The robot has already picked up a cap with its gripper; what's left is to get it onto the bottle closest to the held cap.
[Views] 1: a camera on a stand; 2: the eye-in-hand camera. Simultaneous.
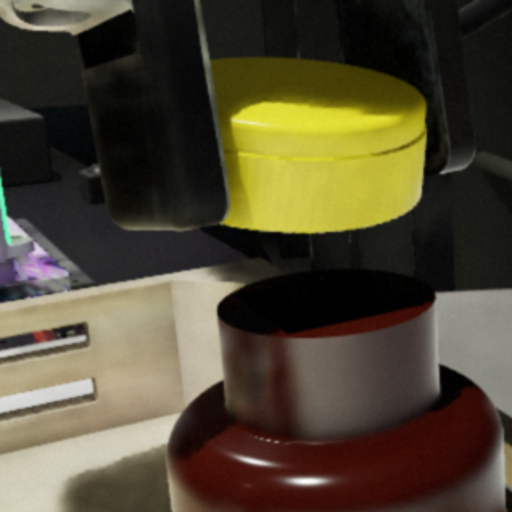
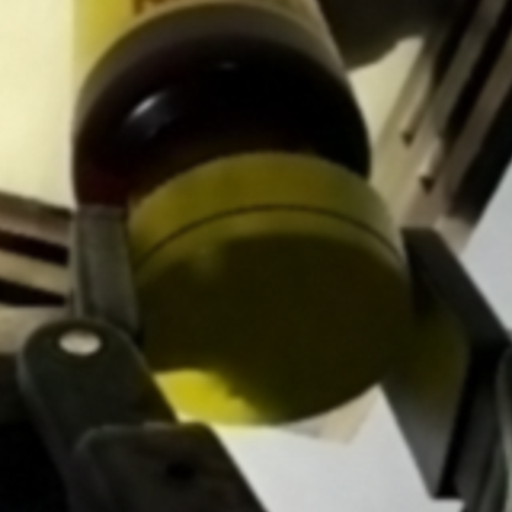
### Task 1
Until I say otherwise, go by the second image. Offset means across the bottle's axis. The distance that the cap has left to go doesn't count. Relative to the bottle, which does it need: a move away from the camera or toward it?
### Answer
away
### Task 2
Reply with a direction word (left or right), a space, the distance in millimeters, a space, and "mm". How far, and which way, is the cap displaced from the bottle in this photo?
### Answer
right 2.7 mm
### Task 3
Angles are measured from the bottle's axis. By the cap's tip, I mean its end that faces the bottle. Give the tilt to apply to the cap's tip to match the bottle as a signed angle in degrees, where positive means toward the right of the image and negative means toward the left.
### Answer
-3°
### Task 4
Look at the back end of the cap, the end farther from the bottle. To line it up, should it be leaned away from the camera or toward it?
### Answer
Toward it
